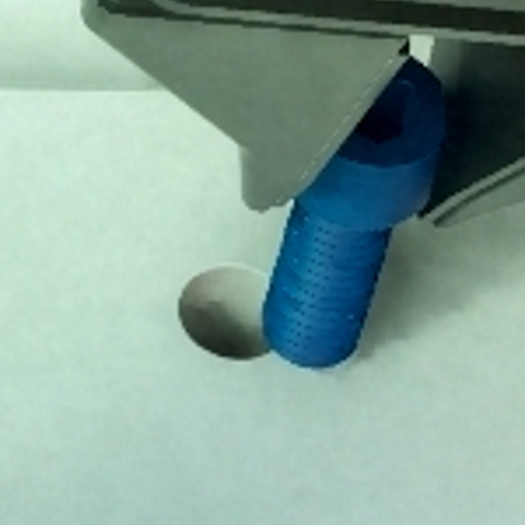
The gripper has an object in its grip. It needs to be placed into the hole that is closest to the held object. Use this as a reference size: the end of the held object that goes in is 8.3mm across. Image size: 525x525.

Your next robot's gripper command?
Swing the object's upper end 3.9° to the near side, pivoting on its lower end. Shift the object 6.1 mm left and 0.9 mm to the far side. Then push it straight in.
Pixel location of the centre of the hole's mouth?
(235, 311)
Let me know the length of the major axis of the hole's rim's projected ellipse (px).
112 px
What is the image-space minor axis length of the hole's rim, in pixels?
90 px
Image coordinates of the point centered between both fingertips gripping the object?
(344, 137)
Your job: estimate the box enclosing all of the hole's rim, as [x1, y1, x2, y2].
[179, 265, 290, 357]
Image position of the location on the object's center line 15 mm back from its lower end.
(341, 211)
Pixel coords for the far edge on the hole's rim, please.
(246, 267)
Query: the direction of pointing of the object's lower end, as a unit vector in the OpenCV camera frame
[-0.11, 0.66, 0.74]
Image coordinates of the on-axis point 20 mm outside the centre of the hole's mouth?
(269, 165)
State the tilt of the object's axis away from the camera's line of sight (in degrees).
39.6°
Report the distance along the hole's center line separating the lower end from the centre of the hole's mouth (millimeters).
1.4 mm
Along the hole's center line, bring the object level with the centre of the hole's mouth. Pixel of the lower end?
(306, 338)
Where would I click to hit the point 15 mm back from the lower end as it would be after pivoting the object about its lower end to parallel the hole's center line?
(336, 220)
